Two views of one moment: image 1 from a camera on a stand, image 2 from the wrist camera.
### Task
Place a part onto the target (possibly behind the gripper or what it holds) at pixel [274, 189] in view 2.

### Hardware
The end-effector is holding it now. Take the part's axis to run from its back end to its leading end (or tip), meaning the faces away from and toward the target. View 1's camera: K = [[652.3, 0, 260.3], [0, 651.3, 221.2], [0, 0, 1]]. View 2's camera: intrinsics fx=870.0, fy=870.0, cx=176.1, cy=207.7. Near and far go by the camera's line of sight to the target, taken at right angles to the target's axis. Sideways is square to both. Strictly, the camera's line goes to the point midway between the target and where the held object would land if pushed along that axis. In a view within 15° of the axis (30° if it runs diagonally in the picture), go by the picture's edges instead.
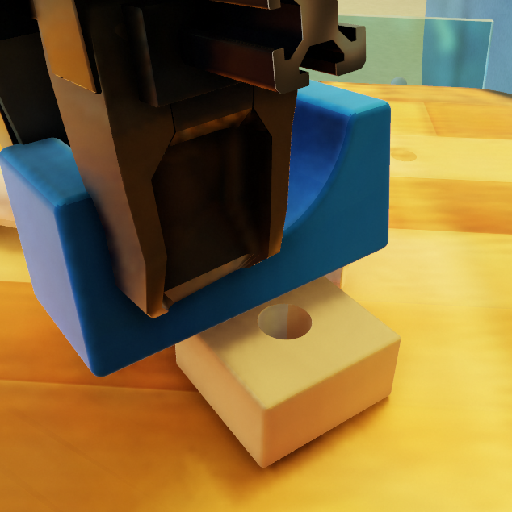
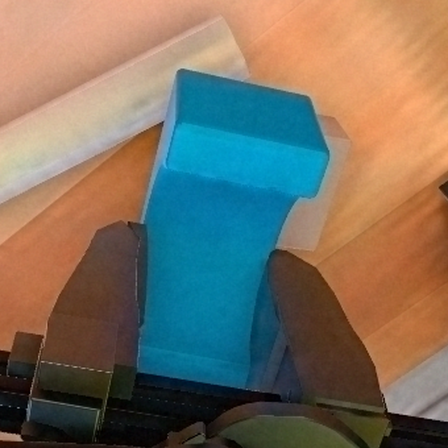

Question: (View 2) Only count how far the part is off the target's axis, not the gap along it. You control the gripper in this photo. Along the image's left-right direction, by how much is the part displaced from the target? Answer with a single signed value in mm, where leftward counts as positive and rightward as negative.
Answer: +14.7 mm
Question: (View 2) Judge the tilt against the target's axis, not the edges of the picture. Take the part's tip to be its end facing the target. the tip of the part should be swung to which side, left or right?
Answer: left
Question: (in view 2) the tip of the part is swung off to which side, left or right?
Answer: right
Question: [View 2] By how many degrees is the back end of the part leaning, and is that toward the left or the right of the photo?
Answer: 7°, toward the left.
